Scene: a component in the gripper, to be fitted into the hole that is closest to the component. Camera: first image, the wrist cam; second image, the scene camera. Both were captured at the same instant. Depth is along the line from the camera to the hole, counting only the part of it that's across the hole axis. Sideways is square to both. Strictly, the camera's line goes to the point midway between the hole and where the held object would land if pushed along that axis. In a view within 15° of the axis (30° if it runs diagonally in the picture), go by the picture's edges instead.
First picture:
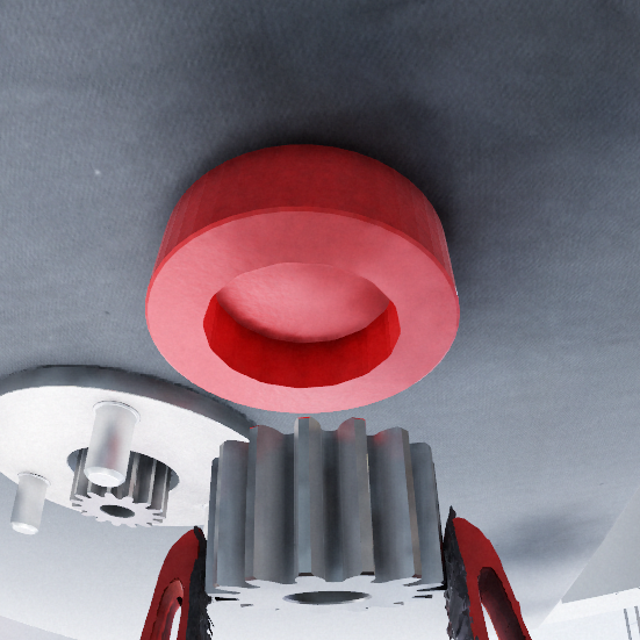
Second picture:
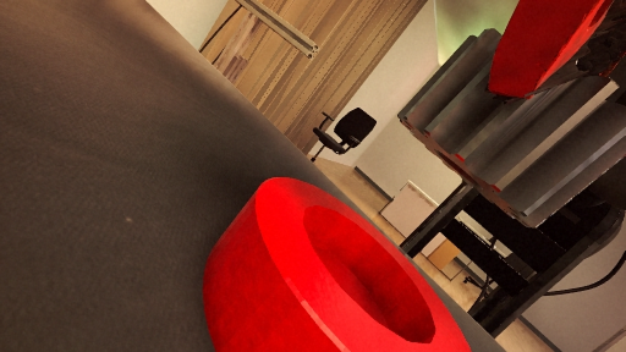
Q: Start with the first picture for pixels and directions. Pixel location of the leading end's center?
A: x=323, y=467

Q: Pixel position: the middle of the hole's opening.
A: x=301, y=334

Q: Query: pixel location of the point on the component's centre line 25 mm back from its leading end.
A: x=327, y=596

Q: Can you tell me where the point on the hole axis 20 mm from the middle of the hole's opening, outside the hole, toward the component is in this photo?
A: x=299, y=409

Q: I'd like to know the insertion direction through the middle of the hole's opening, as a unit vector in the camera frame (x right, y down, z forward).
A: [-0.05, -0.82, 0.57]

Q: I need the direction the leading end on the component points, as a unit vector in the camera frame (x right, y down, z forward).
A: [-0.06, -0.84, 0.53]

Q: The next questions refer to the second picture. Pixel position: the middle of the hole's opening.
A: x=368, y=262

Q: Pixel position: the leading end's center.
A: x=457, y=168

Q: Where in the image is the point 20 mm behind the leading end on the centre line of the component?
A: x=520, y=109

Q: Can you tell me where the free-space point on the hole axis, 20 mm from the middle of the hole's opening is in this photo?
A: x=419, y=210

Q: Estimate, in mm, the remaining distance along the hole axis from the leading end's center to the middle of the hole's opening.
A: 34.2 mm

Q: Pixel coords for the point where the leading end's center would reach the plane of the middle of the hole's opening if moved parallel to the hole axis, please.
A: x=371, y=257

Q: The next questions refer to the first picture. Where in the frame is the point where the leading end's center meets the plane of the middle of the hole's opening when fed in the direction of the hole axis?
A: x=322, y=328

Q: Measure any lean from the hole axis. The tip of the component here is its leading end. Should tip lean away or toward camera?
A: away

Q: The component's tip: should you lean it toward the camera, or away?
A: away

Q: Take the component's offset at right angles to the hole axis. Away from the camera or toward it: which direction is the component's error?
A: Toward the camera.

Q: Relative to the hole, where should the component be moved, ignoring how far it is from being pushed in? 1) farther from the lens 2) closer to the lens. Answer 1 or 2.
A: 1
